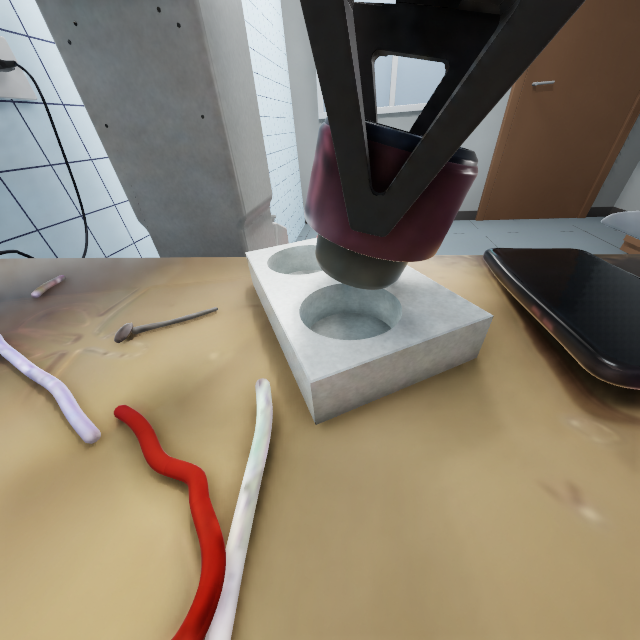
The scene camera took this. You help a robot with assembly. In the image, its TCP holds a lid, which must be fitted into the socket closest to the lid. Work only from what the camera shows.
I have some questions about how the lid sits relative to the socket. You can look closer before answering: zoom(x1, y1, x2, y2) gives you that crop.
zoom(130, 70, 490, 430)
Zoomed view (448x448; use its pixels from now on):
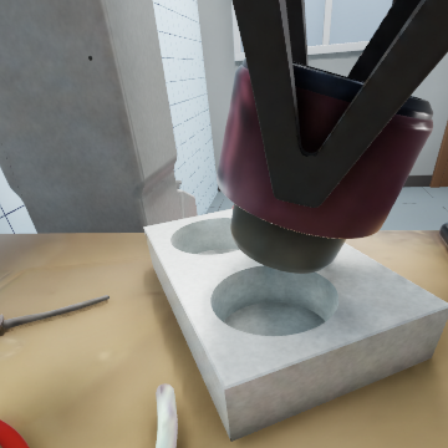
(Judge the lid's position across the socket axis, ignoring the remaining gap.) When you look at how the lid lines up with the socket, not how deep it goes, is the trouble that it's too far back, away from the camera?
Yes
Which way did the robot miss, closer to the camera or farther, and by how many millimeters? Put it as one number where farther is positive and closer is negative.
+19 mm
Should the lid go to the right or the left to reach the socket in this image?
The left
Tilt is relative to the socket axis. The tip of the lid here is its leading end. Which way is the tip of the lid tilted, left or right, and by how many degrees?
Left, 16.4 degrees
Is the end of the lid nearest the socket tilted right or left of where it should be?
left
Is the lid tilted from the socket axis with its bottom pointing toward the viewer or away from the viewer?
away
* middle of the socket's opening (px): [273, 295]
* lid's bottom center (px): [280, 246]
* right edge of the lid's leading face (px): [329, 258]
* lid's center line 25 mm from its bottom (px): [299, 193]
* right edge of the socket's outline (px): [338, 295]
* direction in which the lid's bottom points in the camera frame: [-0.21, 0.74, 0.63]
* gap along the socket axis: 14 mm
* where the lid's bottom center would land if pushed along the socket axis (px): [280, 272]
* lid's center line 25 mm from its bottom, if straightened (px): [281, 190]
